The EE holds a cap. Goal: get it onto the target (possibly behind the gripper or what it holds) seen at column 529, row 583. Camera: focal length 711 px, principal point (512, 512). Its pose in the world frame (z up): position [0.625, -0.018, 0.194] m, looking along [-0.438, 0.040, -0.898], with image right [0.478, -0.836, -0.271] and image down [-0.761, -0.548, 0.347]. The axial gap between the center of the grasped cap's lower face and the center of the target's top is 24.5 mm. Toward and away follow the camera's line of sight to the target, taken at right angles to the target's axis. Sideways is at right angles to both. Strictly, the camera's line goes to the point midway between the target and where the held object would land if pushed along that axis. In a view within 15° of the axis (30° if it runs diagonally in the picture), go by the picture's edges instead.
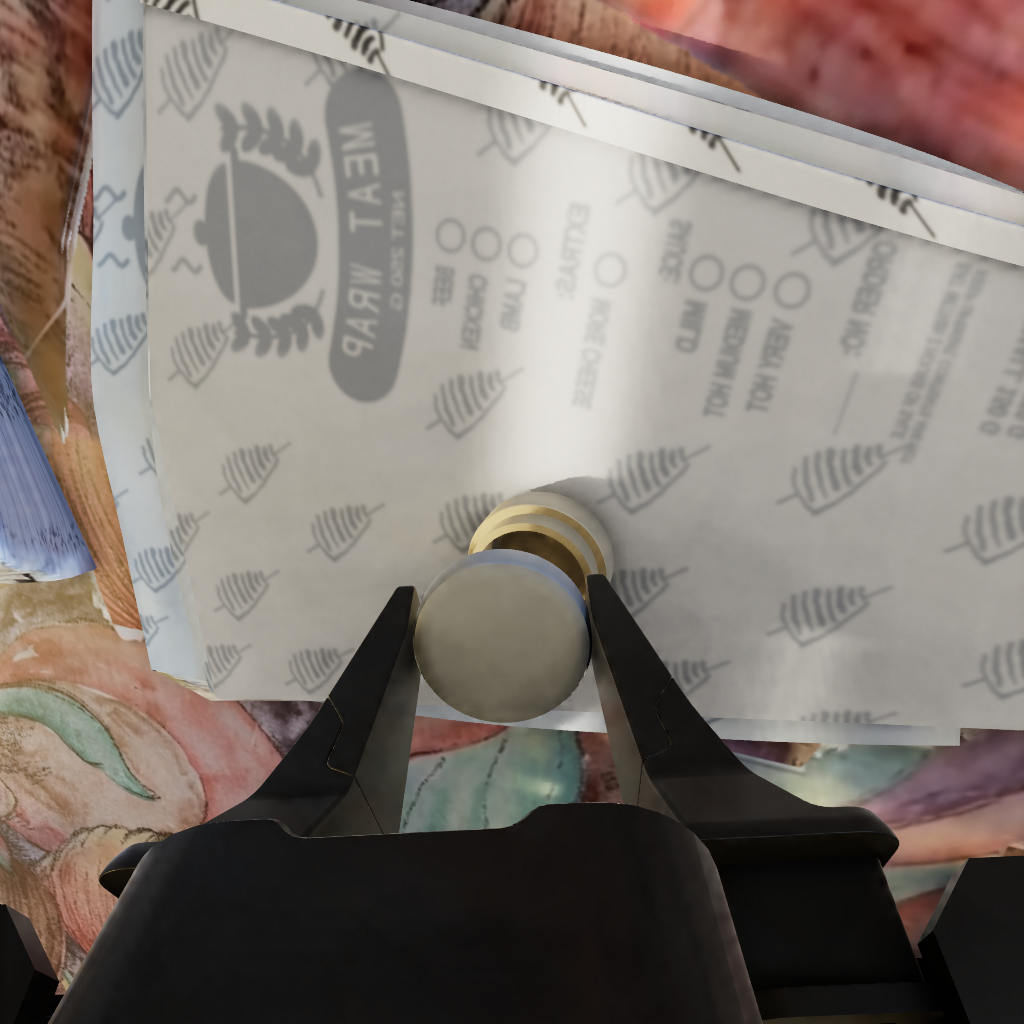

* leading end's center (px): (503, 629)
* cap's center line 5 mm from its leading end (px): (502, 639)
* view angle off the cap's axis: 26°
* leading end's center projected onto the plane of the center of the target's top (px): (530, 582)

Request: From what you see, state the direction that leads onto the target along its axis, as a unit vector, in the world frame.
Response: [0.00, 0.00, -1.00]

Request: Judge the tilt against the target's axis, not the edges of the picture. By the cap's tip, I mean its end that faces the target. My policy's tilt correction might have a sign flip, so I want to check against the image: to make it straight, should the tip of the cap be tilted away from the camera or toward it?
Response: The tip should be tilted toward the camera.

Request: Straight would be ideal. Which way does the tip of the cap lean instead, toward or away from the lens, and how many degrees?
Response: Away from the lens, 10°

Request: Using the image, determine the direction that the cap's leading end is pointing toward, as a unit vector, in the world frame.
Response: [-0.18, 0.16, -0.97]

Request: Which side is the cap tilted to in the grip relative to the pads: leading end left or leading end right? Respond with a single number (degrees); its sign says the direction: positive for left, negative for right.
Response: -2

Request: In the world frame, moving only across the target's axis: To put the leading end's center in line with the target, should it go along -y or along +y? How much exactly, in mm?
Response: 0.0 mm

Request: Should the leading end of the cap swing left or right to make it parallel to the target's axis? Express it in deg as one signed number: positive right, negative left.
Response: 10

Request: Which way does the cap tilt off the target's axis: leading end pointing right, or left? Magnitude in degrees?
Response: left, 10°
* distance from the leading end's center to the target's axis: 0.5 mm
